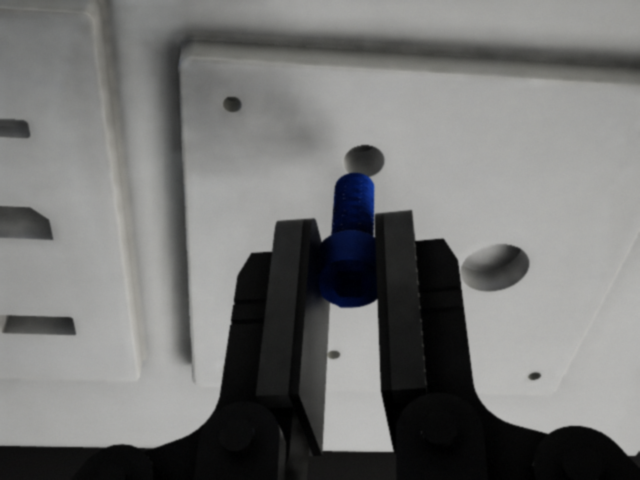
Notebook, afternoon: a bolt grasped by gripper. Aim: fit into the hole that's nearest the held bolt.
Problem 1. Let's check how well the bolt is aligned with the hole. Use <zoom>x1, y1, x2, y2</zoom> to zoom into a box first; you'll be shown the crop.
<zoom>220, 100, 450, 330</zoom>
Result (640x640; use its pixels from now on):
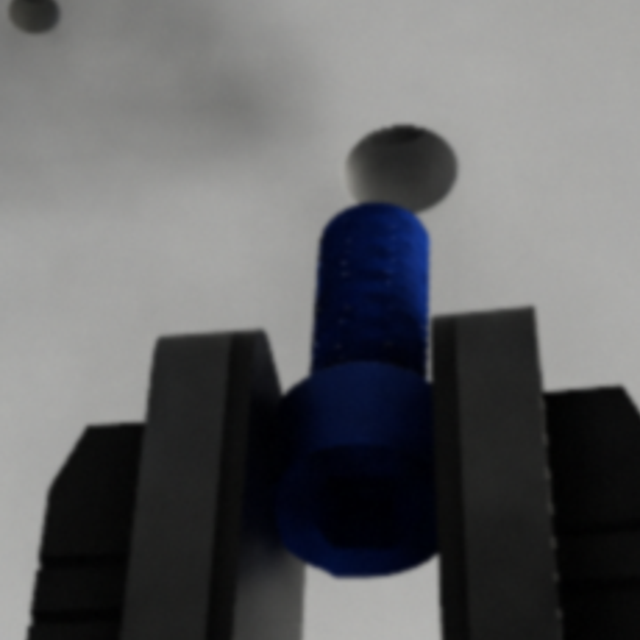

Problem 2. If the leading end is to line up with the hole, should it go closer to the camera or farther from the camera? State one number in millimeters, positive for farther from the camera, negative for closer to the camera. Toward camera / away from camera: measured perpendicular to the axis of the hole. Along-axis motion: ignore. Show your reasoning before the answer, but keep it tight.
Leading end at (374, 243), hole at (400, 172)
Gap along the axis ≈ 10.7 mm
Pushed straight in, it lands at (365, 155)
Its miss has a component of 21.4 px closer to the camera
Scale that way ≈ 9.98 px/mm
Offset = 21.4 / 9.98 = 2.1 mm
=> 2.1

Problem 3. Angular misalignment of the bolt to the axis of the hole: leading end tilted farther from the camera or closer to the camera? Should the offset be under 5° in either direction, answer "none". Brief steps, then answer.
Leading end at (374, 243)
20 mm back along its center line: (366, 427)
If it were straight, that would be at (393, 433)
The difference has a component of 8.3 px closer to the camera
At about 10.29 px/mm, that's 8.3 / 10.29 = 0.8 mm
Its tail end leans asin(0.8 / 20) = 2° that way, so its leading end points farther from the camera
=> none

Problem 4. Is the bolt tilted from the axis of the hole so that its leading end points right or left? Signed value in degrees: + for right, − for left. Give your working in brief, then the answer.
Leading end at (374, 243)
20 mm back along its center line: (366, 427)
If it were straight, that would be at (393, 433)
The difference has a component of 26.6 px left
At about 14.7 px/mm, that's 26.6 / 14.7 = 1.8 mm
Its tail end leans asin(1.8 / 20) = 5° that way, so its leading end points right
=> 5

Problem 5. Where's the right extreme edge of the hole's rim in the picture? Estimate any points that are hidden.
(456, 165)

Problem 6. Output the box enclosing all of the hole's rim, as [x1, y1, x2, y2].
[344, 127, 455, 215]

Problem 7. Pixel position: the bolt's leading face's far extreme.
(379, 286)

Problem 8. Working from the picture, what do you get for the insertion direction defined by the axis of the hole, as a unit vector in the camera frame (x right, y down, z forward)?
[-0.03, -0.70, 0.72]

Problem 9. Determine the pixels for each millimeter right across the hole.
12.7

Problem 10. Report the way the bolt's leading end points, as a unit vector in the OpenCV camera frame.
[0.06, -0.67, 0.74]
